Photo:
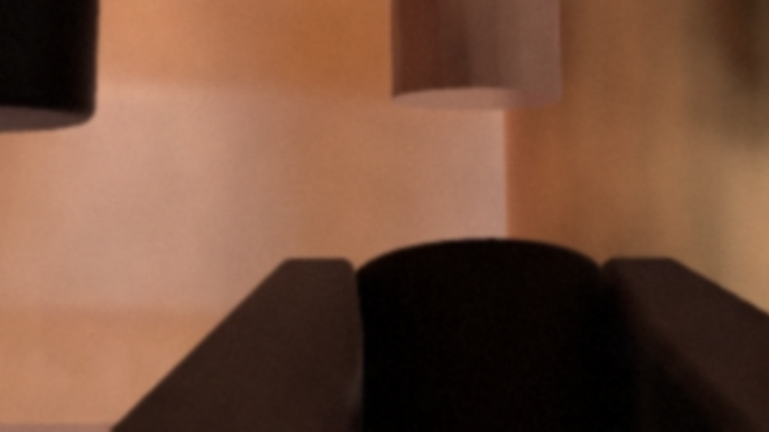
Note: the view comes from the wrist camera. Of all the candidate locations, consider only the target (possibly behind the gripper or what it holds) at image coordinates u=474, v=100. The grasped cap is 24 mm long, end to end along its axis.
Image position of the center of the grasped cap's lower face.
[476, 272]
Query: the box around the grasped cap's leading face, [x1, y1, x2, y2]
[350, 234, 603, 305]
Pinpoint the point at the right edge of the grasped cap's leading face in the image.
[604, 268]
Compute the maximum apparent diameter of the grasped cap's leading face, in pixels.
253
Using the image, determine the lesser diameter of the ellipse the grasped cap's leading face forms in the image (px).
71
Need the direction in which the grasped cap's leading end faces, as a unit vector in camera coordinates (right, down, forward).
[-0.01, -0.88, 0.47]
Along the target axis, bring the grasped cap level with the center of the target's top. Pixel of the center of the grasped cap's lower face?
[472, 79]
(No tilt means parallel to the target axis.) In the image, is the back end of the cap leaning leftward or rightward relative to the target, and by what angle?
Rightward, 2°
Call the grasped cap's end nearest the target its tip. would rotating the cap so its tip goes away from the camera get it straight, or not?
no
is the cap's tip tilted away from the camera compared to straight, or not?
yes
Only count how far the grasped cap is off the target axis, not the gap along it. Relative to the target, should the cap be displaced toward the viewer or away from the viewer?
Away from the viewer
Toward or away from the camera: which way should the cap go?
Away from the camera
